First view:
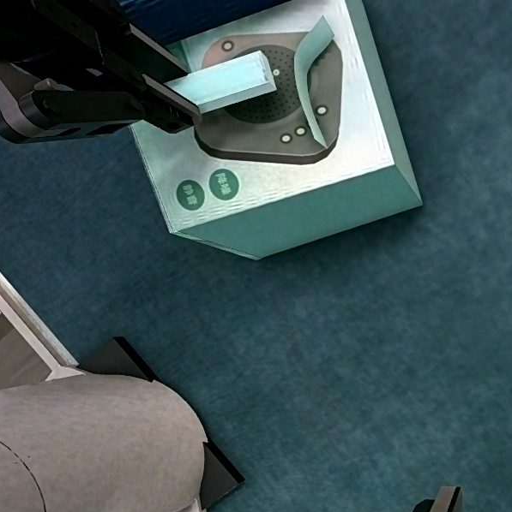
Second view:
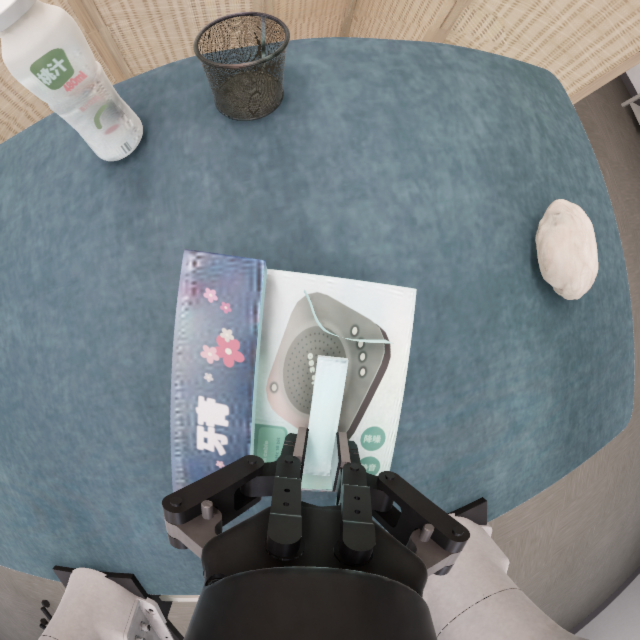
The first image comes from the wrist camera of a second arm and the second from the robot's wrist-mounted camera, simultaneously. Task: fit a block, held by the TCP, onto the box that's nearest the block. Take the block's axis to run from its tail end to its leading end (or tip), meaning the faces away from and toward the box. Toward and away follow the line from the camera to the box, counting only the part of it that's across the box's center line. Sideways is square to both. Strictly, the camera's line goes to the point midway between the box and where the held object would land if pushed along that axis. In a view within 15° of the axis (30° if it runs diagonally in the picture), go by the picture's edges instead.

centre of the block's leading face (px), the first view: (211, 94)
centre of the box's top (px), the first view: (250, 112)
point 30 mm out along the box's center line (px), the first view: (221, 88)
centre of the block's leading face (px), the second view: (324, 417)
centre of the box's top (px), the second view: (331, 392)
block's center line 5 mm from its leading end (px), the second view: (324, 419)
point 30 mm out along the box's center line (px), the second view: (338, 404)
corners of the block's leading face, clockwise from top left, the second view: (318, 354), (347, 358), (329, 471), (302, 468)
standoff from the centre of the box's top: 18 mm
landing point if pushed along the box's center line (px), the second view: (320, 409)
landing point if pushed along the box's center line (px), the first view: (229, 108)
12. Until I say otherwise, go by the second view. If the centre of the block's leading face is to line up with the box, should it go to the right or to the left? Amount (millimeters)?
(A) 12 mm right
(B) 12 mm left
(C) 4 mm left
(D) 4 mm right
A
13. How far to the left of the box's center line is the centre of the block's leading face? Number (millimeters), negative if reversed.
12
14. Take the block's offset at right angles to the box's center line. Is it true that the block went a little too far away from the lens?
Yes
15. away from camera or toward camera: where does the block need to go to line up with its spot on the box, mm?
toward camera, 7 mm
